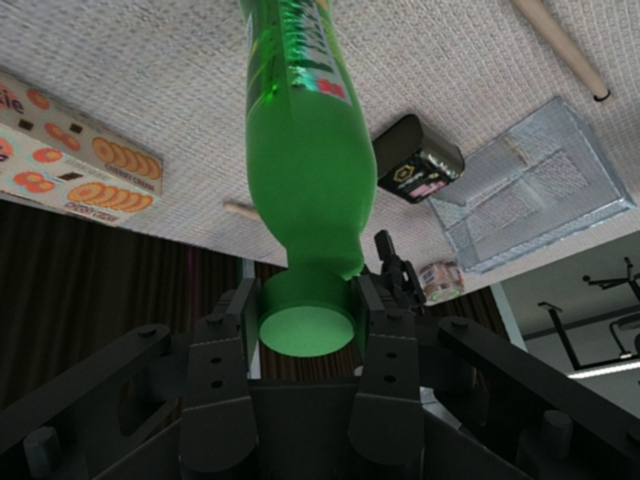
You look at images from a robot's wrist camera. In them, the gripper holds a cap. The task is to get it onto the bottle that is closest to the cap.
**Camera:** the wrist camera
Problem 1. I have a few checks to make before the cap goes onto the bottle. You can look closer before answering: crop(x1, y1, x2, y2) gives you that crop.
crop(210, 230, 400, 420)
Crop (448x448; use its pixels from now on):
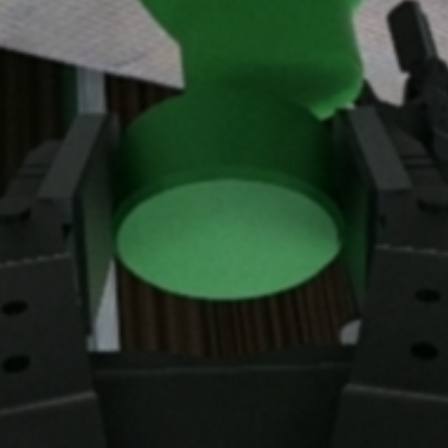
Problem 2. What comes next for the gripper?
Tilt the cap's rear end 4.6° right and 17.4° farther from the camera, pivoting on its leading end. Move the cap 10.6 mm right and 2.1 mm closer to the camera. Then push it straight on.
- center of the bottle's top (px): (276,98)
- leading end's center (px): (227,160)
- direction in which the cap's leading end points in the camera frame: [-0.03, -0.70, 0.72]
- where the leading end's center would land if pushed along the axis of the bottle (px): (221,110)
